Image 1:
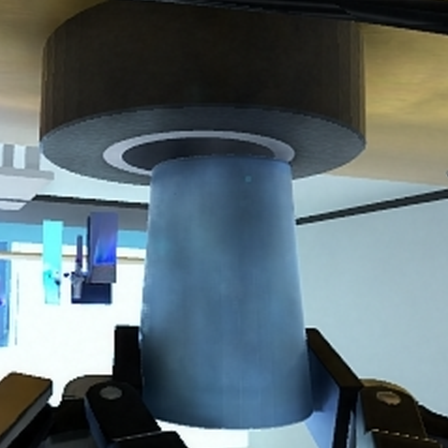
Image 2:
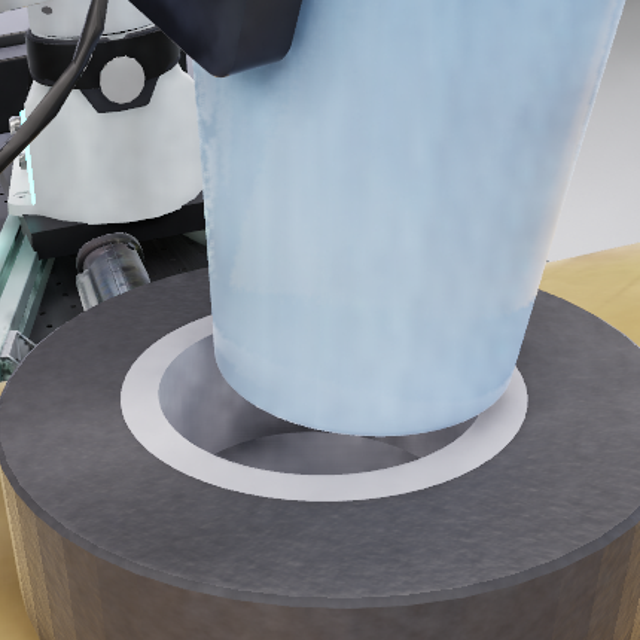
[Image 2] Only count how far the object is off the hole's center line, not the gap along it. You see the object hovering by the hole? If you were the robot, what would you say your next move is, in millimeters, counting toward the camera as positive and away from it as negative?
+3.7 mm
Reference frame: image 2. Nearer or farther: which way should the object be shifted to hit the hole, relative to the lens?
Nearer
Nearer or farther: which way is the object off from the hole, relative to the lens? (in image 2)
Farther
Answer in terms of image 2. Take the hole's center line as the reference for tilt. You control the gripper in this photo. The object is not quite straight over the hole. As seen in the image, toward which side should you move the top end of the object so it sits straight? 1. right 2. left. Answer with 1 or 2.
2
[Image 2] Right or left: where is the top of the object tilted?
right
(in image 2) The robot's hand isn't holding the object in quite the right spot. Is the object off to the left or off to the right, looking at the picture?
It's off to the right.
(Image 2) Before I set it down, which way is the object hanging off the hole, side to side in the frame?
Right
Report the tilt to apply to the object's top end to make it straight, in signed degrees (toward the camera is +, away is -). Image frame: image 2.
-2°
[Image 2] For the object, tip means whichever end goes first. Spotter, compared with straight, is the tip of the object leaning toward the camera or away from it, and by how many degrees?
Away from the camera, 2°
